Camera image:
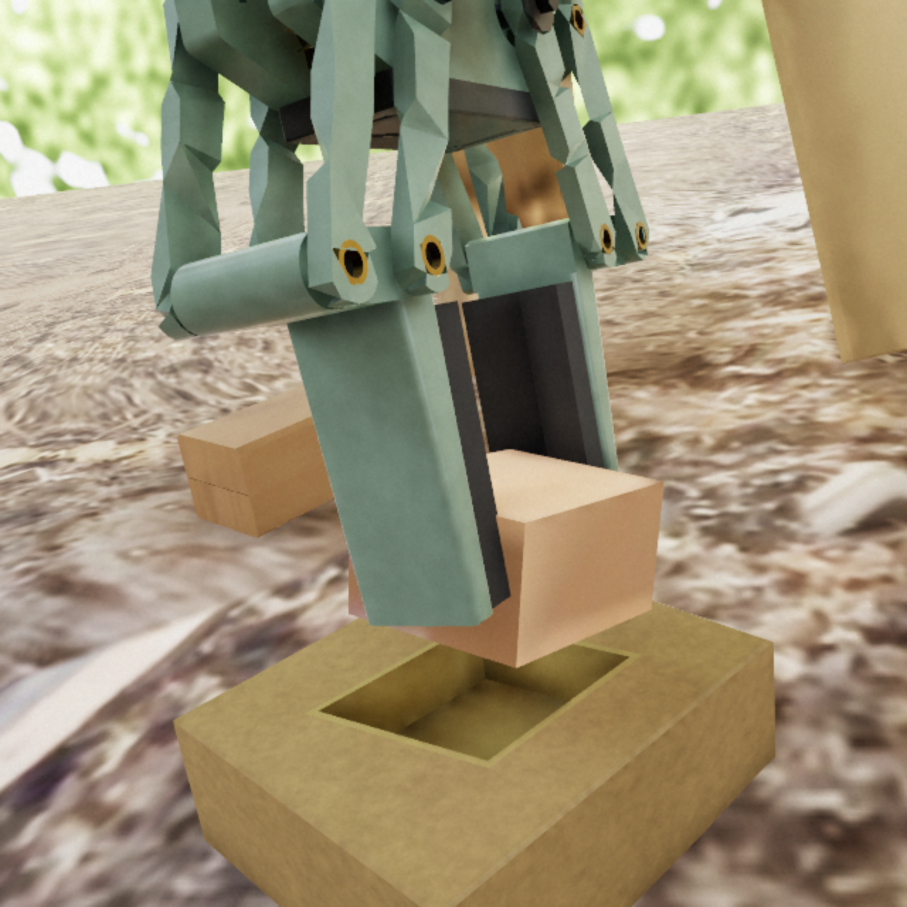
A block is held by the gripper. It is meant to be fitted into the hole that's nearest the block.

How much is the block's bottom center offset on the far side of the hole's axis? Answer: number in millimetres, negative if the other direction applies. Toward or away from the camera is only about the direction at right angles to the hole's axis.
-1.5
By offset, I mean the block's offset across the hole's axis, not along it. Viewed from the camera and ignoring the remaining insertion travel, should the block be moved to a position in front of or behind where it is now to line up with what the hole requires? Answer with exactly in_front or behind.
behind
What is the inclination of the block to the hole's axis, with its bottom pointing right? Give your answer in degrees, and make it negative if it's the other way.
-10
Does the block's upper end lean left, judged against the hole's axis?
no
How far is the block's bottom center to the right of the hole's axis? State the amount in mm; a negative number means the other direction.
7.0
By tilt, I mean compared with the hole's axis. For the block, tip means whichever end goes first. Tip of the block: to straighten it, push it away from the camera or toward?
Away
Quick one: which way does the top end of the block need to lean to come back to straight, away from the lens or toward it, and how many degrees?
Toward the lens, 5°
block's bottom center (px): (502, 611)
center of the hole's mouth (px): (475, 683)
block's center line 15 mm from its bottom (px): (506, 537)
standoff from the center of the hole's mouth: 16.0 mm
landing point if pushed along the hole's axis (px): (511, 683)
